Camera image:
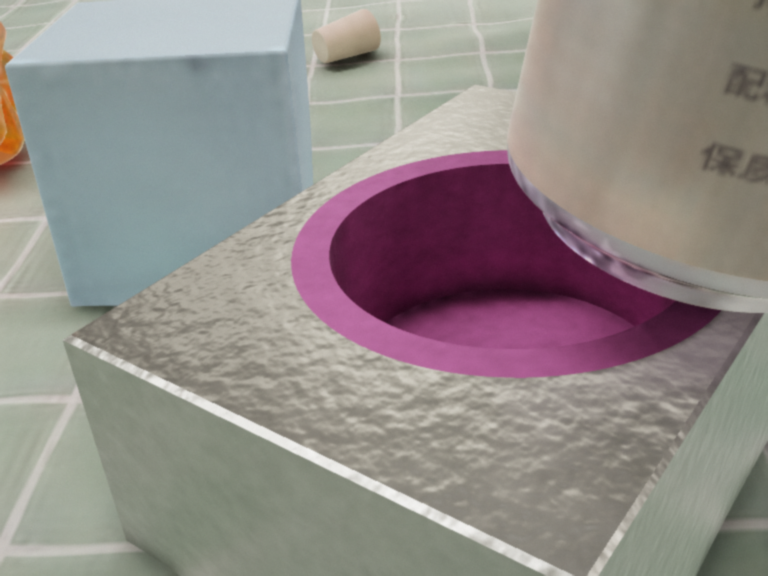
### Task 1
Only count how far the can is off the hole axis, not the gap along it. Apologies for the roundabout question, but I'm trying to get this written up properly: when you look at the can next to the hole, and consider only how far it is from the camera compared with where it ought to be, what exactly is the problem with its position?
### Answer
It's too close to the camera

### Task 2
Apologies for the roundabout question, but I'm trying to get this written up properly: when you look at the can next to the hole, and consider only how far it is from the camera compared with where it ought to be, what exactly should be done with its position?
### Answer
Move it farther from the camera

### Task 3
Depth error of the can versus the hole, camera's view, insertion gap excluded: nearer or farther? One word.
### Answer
nearer

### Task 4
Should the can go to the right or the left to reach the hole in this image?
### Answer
The left

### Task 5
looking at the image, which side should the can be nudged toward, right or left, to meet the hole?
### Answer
left

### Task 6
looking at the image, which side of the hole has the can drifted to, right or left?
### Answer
right

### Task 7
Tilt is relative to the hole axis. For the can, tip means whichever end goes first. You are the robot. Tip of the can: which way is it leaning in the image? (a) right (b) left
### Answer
b

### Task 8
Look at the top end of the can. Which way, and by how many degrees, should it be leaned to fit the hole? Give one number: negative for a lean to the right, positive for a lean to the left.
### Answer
+11°

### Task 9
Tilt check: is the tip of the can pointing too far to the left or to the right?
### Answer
left
